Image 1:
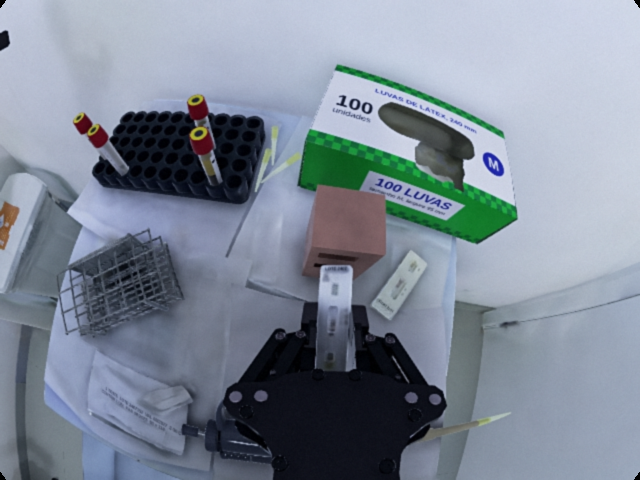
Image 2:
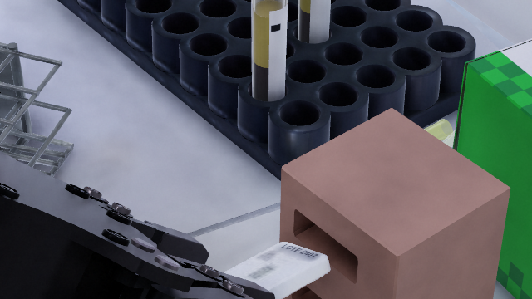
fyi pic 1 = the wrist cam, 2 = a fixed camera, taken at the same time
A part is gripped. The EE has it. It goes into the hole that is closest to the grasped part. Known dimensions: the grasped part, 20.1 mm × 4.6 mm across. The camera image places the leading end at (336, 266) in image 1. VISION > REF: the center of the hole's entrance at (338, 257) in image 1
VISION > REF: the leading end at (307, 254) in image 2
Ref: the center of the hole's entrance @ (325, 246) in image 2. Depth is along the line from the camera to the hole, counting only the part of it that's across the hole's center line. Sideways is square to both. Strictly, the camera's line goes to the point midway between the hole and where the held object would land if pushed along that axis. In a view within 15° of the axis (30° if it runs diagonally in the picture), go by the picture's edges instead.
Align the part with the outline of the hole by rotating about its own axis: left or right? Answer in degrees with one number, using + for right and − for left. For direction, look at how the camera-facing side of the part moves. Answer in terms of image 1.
21.8

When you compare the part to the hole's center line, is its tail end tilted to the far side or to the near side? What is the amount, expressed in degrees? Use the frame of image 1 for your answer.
near side, 2.0°

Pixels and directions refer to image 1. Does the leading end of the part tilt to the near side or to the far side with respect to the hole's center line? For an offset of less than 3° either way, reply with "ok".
ok

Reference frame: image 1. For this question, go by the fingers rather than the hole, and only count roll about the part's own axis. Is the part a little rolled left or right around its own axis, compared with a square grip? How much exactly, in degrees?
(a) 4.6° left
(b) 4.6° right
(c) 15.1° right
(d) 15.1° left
d

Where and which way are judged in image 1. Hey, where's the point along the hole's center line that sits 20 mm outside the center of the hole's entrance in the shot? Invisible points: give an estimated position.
(335, 288)

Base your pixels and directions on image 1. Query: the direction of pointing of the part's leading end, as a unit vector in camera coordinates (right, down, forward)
[0.08, -0.92, 0.38]

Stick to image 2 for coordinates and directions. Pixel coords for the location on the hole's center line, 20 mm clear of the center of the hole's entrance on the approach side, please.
(268, 279)

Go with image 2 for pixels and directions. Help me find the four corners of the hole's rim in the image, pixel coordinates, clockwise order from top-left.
(294, 207), (358, 257), (356, 285), (293, 235)

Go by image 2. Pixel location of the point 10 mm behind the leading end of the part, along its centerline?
(279, 270)

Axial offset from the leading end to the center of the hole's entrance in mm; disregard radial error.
6 mm

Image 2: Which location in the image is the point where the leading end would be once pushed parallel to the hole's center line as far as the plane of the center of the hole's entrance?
(324, 245)

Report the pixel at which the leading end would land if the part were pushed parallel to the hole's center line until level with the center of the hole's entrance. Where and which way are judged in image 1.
(337, 257)
